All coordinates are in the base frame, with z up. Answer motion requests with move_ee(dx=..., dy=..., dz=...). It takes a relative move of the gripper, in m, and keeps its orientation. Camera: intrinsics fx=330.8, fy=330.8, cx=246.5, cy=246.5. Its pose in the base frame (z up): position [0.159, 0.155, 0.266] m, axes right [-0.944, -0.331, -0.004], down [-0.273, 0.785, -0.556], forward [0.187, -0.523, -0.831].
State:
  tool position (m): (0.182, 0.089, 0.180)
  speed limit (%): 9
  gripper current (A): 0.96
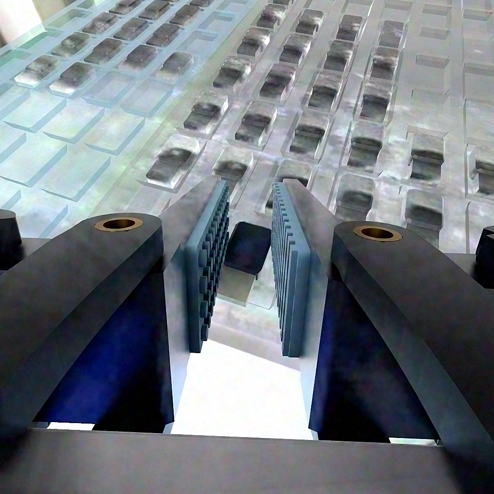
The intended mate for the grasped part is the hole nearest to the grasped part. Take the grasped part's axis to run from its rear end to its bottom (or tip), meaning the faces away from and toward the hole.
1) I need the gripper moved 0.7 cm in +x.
move_ee(dx=0.007, dy=0.000, dz=0.000)
